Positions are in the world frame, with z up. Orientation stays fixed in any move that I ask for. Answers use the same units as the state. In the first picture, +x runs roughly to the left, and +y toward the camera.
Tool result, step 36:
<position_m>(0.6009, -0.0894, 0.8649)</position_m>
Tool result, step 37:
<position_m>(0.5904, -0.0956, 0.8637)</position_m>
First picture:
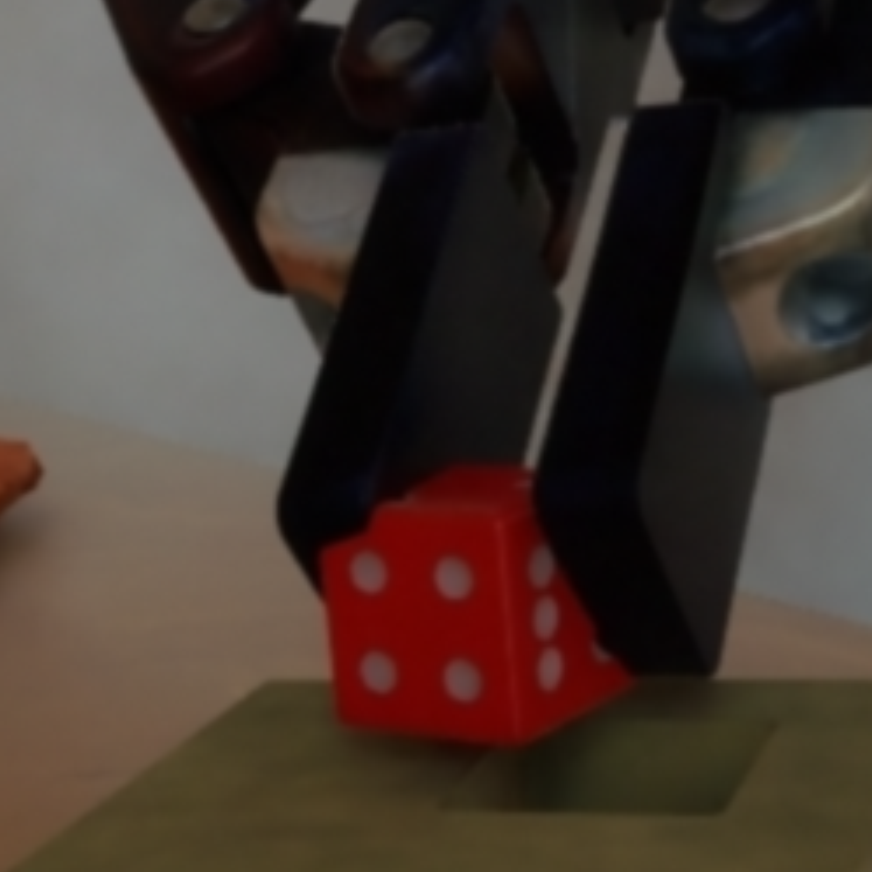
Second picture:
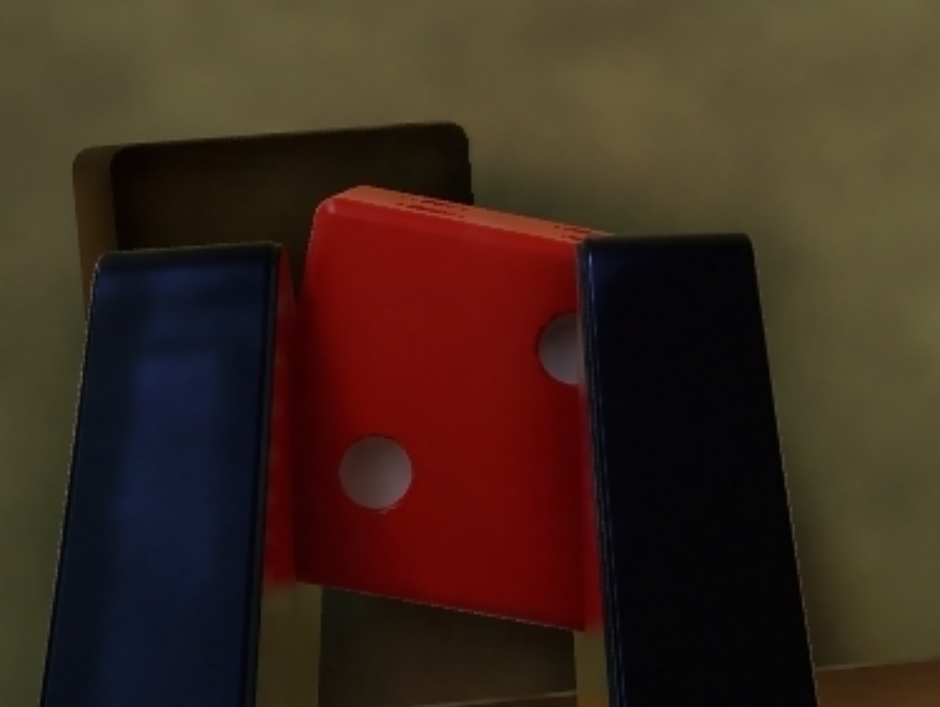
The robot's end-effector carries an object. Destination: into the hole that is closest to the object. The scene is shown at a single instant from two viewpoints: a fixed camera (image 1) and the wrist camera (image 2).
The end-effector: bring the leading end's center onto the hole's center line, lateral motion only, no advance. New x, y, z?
(0.5826, -0.0899, 0.8637)

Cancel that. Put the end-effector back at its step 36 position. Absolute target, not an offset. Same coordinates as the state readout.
(0.6009, -0.0894, 0.8649)

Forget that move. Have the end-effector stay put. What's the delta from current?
(0.0000, 0.0000, 0.0000)
